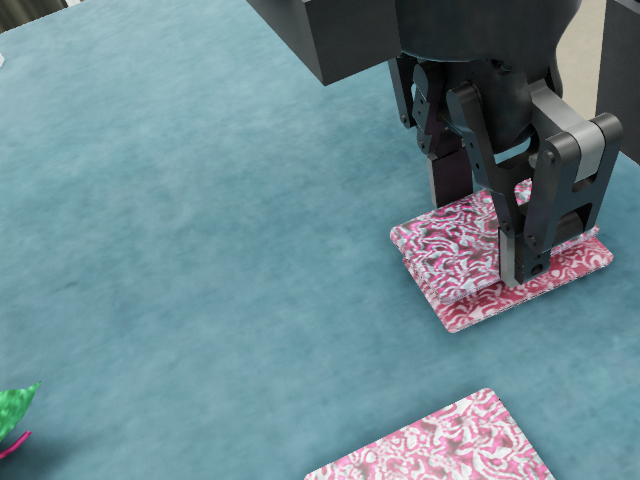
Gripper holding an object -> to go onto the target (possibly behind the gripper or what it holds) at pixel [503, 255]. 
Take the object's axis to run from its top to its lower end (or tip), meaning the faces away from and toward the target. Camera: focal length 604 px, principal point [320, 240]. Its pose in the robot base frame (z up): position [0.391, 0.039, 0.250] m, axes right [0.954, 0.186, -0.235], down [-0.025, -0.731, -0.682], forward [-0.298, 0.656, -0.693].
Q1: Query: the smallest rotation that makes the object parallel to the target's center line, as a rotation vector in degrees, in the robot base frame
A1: [2, -3, 0]
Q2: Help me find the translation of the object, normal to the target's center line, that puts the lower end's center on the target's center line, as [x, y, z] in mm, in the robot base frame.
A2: [6.4, -6.0, 0.0]
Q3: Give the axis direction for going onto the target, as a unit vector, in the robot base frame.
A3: [0.00, 0.00, -1.00]
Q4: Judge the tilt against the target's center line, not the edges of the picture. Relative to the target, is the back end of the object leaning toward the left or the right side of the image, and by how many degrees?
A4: Toward the right side, 3 degrees
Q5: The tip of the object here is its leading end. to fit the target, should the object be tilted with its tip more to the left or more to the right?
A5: right
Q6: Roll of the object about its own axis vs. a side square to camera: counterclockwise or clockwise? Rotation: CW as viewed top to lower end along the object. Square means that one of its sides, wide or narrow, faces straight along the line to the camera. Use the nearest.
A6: counterclockwise
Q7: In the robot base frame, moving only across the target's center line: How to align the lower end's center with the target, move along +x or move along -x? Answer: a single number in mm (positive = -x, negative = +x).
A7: -6.4
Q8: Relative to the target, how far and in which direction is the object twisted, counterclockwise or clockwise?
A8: It's twisted 4° counterclockwise.
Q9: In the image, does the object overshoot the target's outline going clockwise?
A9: No.
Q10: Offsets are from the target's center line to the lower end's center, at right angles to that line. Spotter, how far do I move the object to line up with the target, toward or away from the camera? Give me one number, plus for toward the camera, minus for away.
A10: +6.2 mm
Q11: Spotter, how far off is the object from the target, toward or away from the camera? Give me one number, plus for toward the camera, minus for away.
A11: -6.2 mm
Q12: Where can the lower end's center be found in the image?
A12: [489, 234]
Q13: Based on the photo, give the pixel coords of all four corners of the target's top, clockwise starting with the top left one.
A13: [401, 252], [548, 190], [617, 258], [451, 330]
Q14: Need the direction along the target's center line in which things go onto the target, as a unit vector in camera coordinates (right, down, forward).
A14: [0.23, 0.68, 0.69]
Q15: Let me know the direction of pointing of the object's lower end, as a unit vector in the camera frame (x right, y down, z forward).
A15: [0.18, 0.70, 0.69]
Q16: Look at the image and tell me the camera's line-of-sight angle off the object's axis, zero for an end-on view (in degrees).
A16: 45
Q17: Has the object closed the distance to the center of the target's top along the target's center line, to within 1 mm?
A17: no
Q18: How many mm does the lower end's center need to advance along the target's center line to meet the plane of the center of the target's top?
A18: 9.8 mm
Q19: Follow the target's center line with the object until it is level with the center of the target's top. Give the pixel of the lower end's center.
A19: [490, 246]
